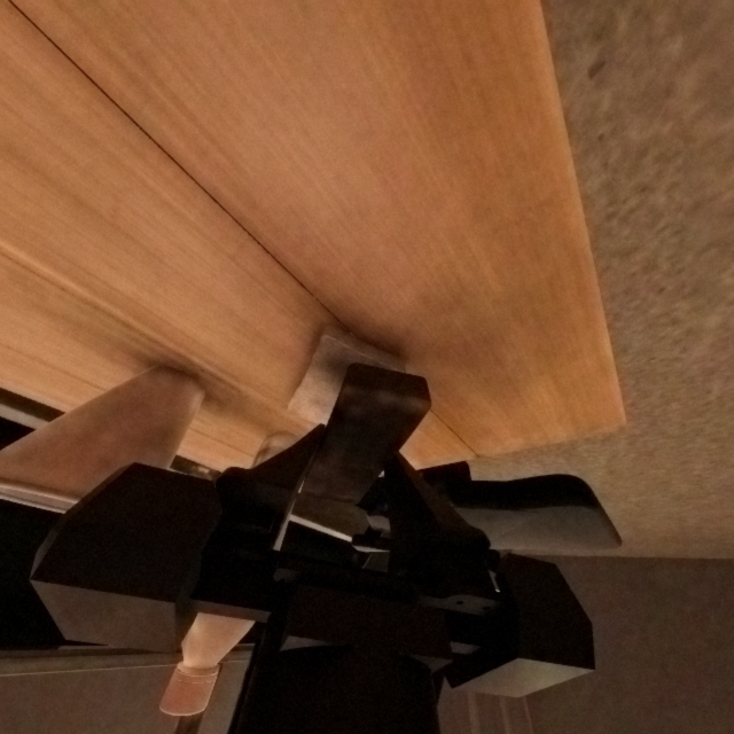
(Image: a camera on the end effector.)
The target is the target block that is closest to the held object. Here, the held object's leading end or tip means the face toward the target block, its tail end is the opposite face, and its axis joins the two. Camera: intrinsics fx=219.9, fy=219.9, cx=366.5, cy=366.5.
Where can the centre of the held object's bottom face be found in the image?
(357, 430)
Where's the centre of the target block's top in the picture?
(337, 397)
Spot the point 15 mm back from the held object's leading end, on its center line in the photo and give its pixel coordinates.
(355, 446)
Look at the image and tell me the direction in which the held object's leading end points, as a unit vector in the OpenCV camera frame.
[0.06, -0.54, 0.84]
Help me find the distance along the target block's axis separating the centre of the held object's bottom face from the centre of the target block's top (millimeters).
31.7 mm
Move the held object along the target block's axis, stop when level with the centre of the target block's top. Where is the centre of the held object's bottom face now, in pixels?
(362, 398)
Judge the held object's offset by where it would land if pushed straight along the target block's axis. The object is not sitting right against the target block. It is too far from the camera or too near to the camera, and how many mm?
Too near to the camera, by 6.0 mm.
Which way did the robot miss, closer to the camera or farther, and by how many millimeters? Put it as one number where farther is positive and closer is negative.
-6.0 mm
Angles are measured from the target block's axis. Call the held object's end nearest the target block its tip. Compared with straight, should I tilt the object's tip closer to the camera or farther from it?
Closer to the camera.
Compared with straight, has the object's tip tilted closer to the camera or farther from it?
Farther from the camera.
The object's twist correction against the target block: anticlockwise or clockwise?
The twist correction is clockwise.
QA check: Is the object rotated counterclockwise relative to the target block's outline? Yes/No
Yes
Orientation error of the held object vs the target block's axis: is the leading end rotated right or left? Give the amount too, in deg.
left, 1 deg
